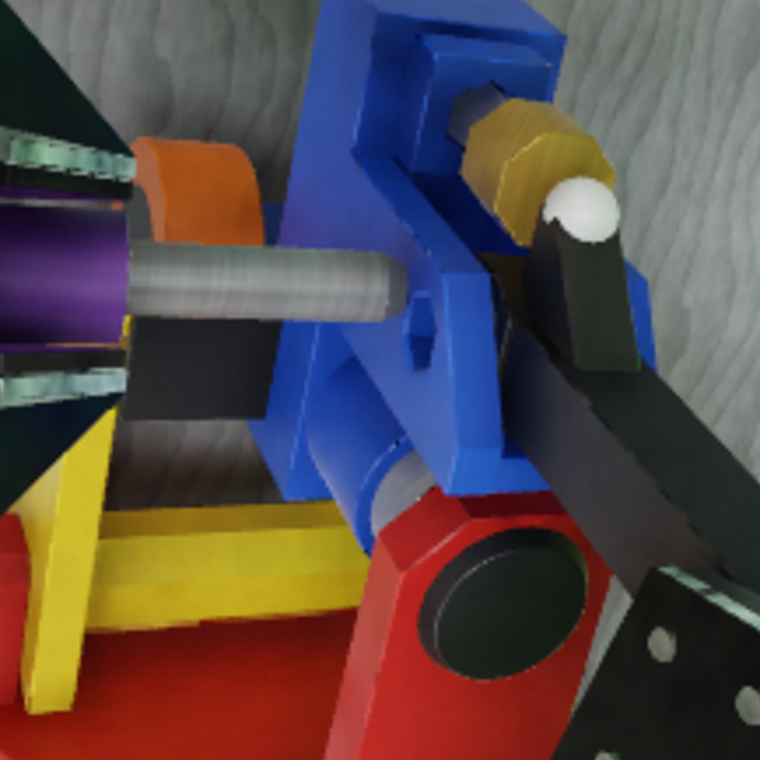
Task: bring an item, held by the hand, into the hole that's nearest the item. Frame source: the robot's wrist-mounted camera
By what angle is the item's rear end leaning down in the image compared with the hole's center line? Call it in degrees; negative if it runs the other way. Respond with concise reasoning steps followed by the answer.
Leading end at (401, 287)
30 mm back along its center line: (121, 277)
If it were straight, that would be at (125, 276)
The difference has a component of 1.0 px down in the image
At about 9.51 px/mm, that's 1.0 / 9.51 = 0.1 mm
Its rear end leans asin(0.1 / 30) = 0° that way
Final answer: 0
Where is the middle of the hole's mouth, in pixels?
(419, 332)
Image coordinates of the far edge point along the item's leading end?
(392, 287)
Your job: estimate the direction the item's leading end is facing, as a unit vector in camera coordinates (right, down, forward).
[0.87, 0.04, 0.49]
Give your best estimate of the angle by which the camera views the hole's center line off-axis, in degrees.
69°
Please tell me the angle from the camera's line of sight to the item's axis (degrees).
74°
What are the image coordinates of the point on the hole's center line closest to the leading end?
(407, 332)
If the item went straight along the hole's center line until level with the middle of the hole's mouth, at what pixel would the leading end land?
(412, 288)
